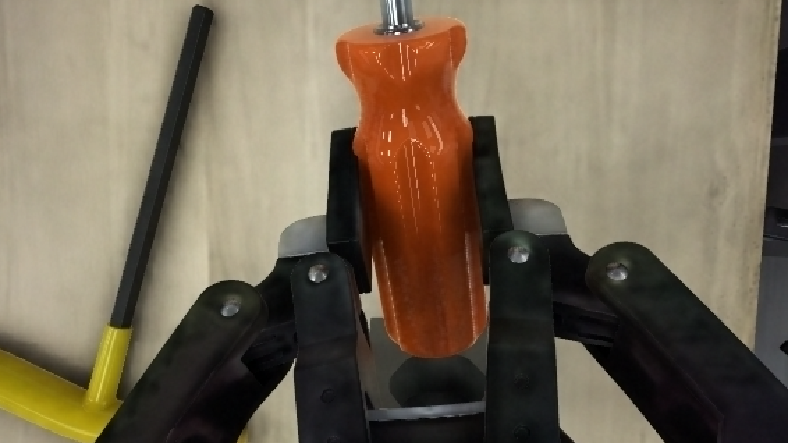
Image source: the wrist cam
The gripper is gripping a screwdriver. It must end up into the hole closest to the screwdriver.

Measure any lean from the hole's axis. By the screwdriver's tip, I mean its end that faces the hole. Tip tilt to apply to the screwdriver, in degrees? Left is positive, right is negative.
+5.5°
